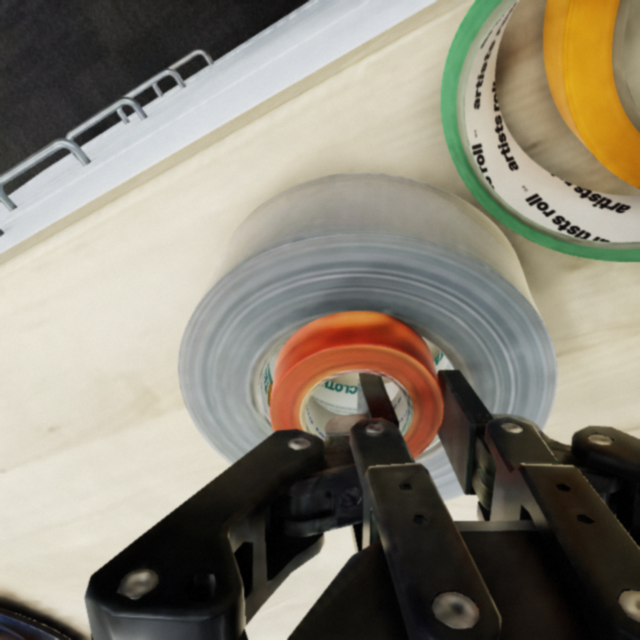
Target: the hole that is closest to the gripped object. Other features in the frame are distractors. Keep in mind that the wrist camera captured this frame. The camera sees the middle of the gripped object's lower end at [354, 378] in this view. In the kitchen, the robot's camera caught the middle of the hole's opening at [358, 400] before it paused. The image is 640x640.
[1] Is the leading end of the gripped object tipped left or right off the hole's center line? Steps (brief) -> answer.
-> Leading end at [354, 378]
10 mm back along its center line: [356, 397]
If it were straight, that would be at [352, 400]
The difference has a component of 3.4 px right
At about 3.11 px/mm, that's 3.4 / 3.11 = 1.1 mm
Its back end leans asin(1.1 / 10) = 6° that way, so its leading end points left
Answer: Left

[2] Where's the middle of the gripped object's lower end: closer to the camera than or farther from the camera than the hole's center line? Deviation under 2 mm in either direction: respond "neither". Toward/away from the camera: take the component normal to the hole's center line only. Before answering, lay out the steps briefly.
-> Leading end at [354, 378], hole at [358, 400]
Gap along the axis ≈ 9.1 mm
Pushed straight in, it lands at [355, 361]
Its miss has a component of 38.8 px closer to the camera
Scale that way ≈ 2.01 px/mm
Offset = 38.8 / 2.01 = 19.3 mm
Answer: Closer

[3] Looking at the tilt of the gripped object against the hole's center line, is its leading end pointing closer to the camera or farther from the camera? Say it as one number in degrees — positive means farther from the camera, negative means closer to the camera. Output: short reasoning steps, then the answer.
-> Leading end at [354, 378]
10 mm back along its center line: [356, 397]
If it were straight, that would be at [352, 400]
The difference has a component of 2.4 px closer to the camera
At about 2.2 px/mm, that's 2.4 / 2.2 = 1.1 mm
Its back end leans asin(1.1 / 10) = 6° that way, so its leading end points farther from the camera
Answer: 6
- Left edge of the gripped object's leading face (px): [273, 378]
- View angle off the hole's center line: 45°
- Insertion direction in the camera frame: [0.10, -0.60, 0.80]
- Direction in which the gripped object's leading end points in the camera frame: [-0.01, -0.51, 0.86]
